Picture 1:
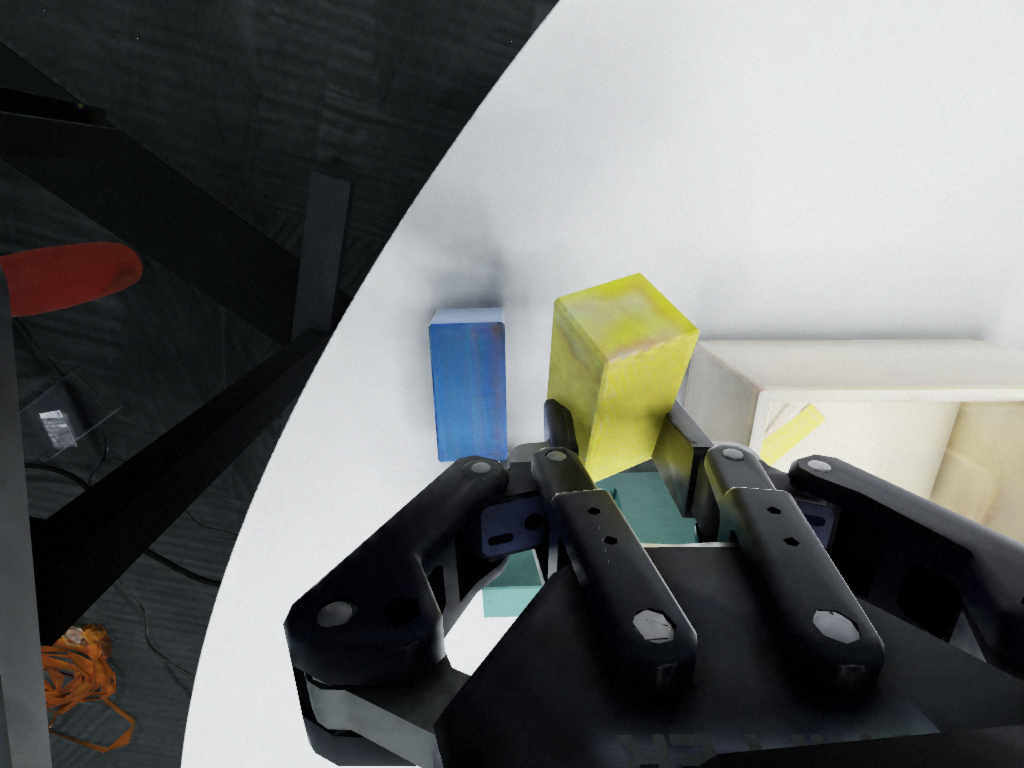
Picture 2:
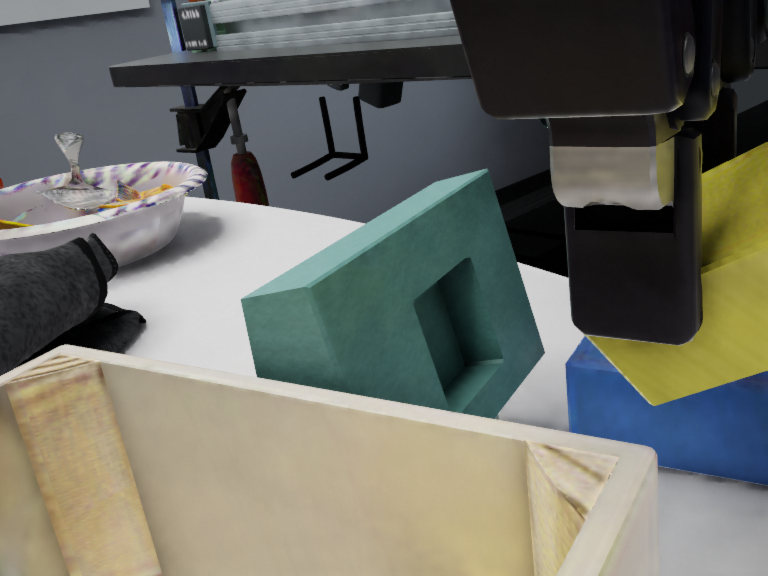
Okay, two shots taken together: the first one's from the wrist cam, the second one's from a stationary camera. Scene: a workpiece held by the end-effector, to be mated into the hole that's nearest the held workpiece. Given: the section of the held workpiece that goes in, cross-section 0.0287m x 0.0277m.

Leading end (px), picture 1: (597, 442)
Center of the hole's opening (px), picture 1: (584, 516)
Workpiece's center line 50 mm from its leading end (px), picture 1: (619, 339)
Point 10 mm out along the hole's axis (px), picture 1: (586, 498)
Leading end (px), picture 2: (615, 317)
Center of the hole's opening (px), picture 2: (461, 334)
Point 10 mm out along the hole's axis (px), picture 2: (499, 329)
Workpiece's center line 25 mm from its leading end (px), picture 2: (731, 270)
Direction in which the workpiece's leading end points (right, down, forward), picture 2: [-0.70, 0.38, 0.61]
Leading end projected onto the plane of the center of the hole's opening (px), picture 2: (458, 337)
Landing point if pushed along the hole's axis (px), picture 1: (589, 516)
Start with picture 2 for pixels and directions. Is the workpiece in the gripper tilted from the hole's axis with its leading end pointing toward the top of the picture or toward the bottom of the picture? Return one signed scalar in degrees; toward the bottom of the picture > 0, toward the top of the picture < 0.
14
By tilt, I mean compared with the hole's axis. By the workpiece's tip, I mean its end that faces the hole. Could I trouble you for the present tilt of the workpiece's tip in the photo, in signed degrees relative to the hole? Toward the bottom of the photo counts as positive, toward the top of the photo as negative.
+14°
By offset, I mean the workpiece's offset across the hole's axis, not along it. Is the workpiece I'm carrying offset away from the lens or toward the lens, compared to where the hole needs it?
It's offset toward the lens.
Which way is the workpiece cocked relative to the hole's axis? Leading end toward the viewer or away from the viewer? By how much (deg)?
Away, 5 degrees
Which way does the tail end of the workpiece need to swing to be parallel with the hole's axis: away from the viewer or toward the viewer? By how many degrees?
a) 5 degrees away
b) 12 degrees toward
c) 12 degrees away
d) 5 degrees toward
a
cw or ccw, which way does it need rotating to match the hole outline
cw
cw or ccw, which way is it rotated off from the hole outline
ccw
